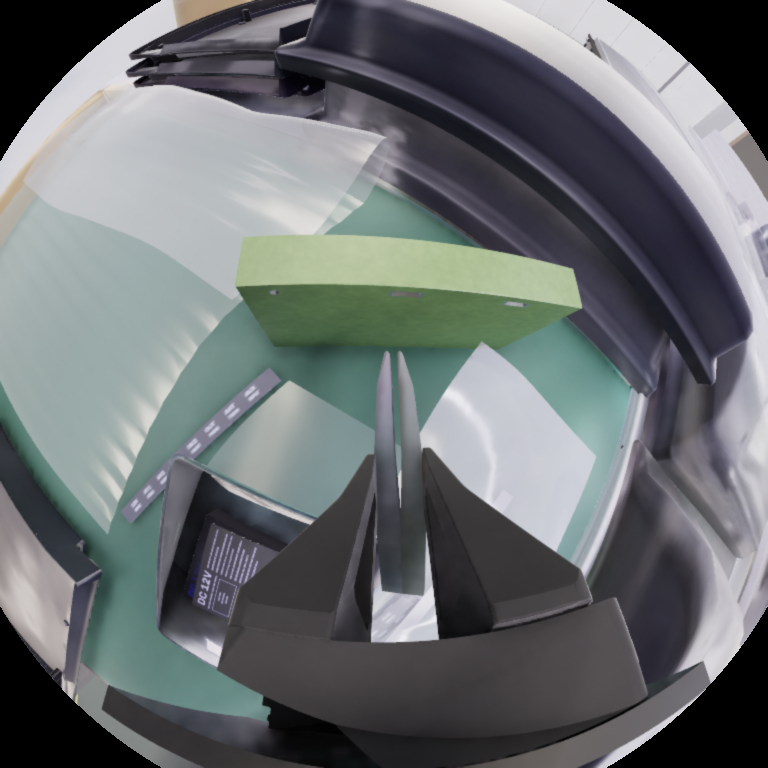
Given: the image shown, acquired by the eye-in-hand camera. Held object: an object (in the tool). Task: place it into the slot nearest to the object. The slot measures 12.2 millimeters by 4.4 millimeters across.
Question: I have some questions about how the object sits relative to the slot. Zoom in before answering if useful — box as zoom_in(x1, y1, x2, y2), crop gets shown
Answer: zoom_in(280, 230, 480, 430)
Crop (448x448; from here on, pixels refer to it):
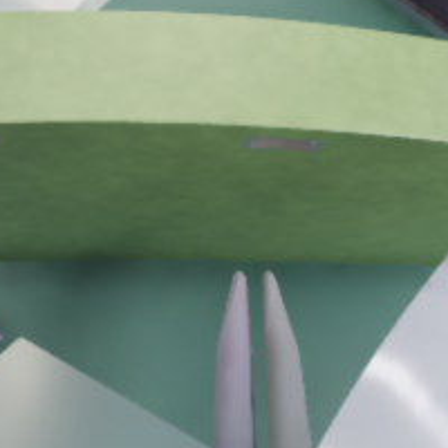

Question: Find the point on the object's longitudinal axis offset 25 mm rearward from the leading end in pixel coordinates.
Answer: [260, 406]

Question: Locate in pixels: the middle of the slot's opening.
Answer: [283, 144]

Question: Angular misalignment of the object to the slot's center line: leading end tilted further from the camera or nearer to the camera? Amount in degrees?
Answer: further, 2.0°

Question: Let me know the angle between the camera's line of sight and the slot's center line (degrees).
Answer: 65.5°

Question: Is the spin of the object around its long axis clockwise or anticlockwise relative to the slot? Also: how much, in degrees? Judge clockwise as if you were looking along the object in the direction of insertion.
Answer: anticlockwise, 22.6°

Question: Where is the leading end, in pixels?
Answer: [253, 269]

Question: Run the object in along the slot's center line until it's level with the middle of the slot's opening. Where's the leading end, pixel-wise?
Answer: [248, 145]

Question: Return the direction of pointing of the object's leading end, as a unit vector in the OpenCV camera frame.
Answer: [-0.04, -0.98, 0.17]
